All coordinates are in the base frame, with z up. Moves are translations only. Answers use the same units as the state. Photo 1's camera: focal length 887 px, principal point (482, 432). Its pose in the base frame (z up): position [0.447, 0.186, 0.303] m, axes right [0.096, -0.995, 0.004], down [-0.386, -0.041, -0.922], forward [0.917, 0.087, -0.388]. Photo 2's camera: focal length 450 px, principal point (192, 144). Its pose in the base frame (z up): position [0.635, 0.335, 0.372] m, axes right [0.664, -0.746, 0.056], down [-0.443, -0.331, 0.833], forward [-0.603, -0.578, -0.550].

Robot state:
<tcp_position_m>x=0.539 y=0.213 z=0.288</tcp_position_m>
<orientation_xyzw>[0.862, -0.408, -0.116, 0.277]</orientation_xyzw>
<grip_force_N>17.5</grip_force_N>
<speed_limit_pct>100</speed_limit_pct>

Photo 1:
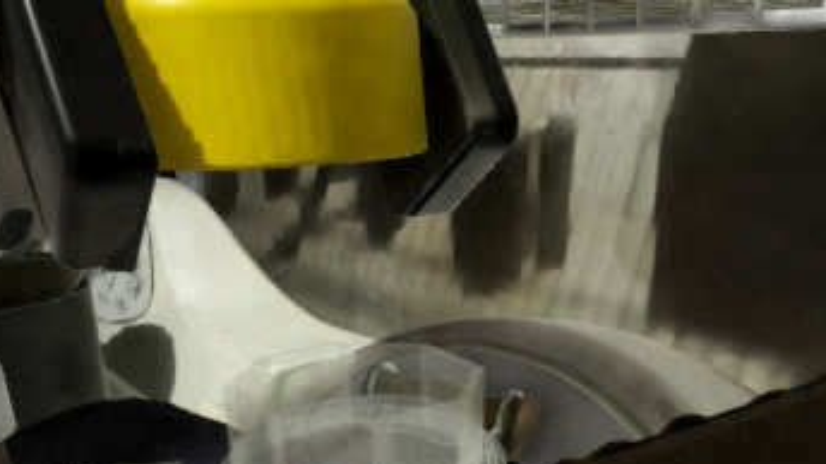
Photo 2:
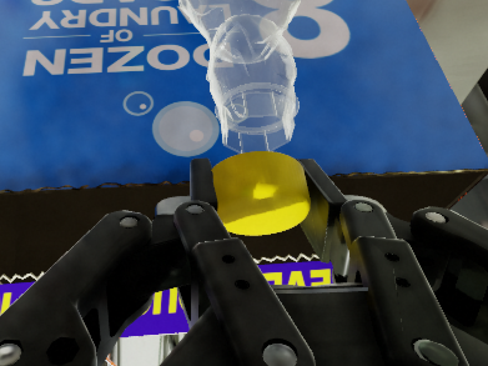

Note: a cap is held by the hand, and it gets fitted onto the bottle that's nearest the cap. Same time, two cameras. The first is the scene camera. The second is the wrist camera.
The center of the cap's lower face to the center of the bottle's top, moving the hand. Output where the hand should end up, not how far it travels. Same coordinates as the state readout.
x=0.536 y=0.203 z=0.264

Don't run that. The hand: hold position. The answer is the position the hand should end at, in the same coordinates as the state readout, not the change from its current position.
x=0.539 y=0.213 z=0.288
